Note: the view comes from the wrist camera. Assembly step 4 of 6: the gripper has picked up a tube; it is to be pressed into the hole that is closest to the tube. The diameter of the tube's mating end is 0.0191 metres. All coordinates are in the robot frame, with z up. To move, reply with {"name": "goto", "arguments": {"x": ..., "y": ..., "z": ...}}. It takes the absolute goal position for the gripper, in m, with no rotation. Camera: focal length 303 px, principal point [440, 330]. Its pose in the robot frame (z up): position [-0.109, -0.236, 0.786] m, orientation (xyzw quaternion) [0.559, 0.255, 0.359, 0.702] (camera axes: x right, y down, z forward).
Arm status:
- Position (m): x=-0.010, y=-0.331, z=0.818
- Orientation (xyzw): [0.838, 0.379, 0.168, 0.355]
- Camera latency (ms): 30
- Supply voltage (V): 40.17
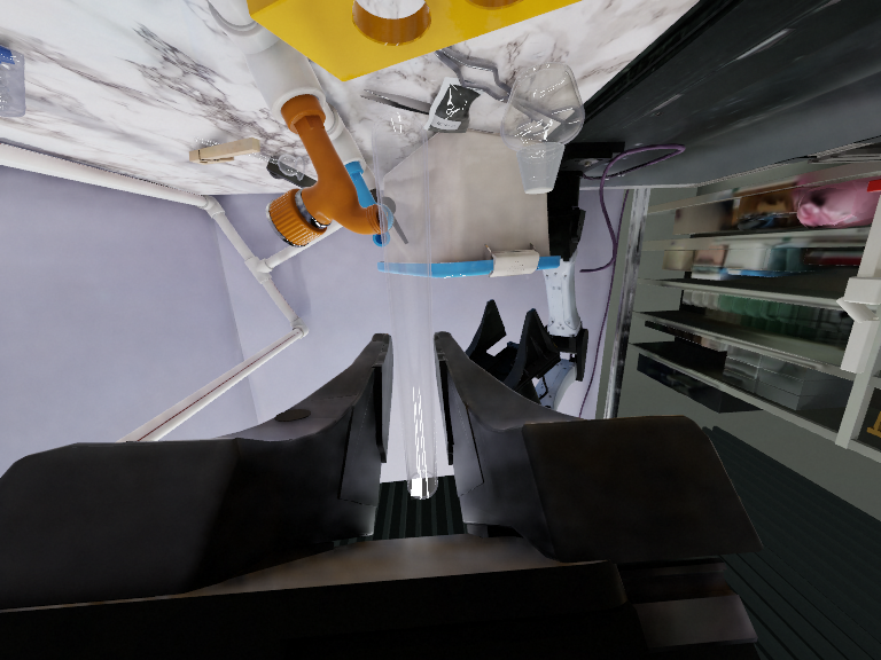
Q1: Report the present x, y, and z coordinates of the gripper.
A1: x=-0.010, y=-0.331, z=0.818
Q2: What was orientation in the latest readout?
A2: [0.838, 0.379, 0.168, 0.355]
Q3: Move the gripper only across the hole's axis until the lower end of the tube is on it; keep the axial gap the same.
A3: {"name": "goto", "arguments": {"x": -0.017, "y": -0.324, "z": 0.818}}
